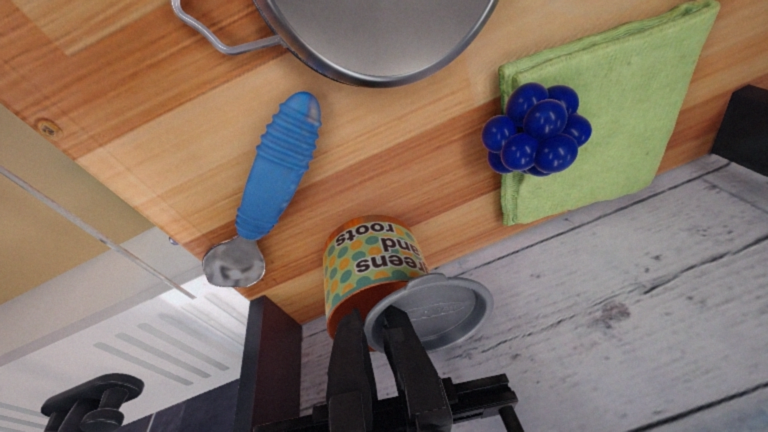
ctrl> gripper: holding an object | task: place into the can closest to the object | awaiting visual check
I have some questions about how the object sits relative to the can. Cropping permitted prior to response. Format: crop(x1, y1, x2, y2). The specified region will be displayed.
crop(250, 72, 610, 432)
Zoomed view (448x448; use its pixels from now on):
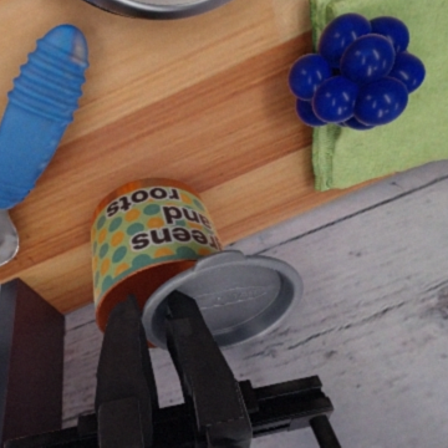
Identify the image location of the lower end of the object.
(219, 298)
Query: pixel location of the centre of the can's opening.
(169, 308)
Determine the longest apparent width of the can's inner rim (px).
142 px
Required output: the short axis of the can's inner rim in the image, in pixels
79 px
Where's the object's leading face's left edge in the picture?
(155, 315)
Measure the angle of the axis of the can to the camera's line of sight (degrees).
58°
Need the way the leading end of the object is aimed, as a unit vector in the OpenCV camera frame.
[-0.17, -0.63, 0.76]
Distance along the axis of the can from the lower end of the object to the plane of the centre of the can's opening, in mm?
6 mm
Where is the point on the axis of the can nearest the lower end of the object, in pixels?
(172, 320)
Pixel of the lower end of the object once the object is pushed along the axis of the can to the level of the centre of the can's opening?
(214, 286)
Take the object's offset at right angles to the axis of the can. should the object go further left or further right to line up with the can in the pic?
further left
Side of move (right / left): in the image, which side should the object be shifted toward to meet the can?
Left
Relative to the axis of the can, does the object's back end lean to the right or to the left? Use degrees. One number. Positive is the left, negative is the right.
+1
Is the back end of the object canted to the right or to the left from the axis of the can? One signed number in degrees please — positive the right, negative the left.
-1
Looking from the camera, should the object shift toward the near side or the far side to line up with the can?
Far side
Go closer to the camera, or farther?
Farther.
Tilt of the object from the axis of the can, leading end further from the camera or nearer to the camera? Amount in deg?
Nearer, 1°
